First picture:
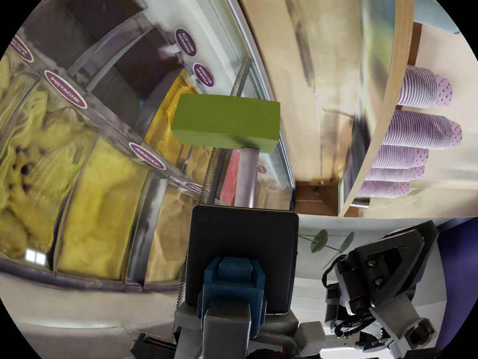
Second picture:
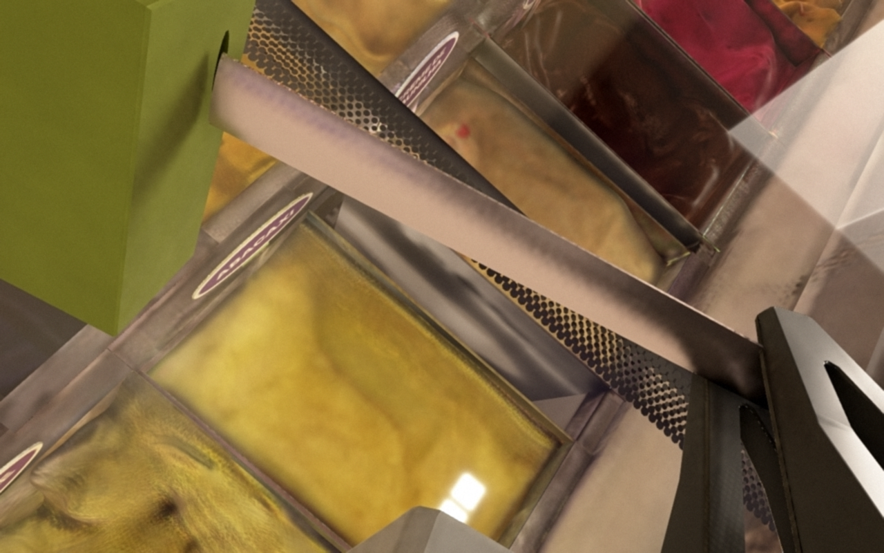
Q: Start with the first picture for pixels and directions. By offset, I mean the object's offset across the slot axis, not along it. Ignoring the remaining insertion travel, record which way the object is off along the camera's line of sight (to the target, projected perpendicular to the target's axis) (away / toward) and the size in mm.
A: Toward, 5.0 mm
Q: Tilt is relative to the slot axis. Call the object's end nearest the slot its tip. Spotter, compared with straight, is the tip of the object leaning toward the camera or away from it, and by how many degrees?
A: Toward the camera, 5°
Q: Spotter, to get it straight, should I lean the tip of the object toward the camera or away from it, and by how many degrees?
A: Away from the camera, 5°
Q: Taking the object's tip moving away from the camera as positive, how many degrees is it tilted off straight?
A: -5°
